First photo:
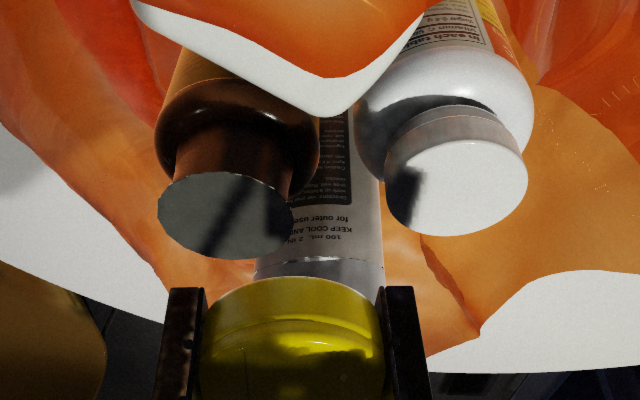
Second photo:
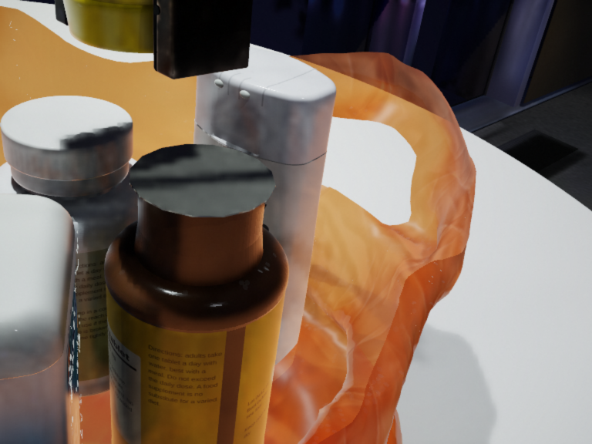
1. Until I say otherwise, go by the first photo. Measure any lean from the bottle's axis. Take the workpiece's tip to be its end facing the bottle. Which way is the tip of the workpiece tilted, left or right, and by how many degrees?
Left, 3 degrees
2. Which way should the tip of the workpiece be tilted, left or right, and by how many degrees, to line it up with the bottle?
Right, 3 degrees
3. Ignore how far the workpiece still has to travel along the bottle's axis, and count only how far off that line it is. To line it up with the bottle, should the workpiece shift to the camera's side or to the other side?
the other side
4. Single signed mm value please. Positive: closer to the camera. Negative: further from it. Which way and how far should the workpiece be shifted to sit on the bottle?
-3.8
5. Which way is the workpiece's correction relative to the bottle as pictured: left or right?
Left
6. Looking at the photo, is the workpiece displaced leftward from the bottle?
No
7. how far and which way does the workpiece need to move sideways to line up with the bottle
19.0 mm left
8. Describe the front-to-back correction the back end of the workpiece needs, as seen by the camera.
Leaning away from the camera
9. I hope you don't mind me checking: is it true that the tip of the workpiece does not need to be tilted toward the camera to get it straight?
No
